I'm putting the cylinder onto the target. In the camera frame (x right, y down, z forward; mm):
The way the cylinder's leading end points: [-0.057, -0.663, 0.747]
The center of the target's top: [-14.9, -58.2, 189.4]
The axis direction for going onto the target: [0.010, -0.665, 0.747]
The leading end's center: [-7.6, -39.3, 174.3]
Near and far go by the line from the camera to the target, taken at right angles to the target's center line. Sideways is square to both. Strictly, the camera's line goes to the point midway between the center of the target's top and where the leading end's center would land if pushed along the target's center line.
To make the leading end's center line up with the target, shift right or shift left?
left
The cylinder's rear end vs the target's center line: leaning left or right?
right
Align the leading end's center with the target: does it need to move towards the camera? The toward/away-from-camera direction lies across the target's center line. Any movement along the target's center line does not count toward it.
yes
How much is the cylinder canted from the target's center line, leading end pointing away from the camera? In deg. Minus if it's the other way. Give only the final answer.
0.7
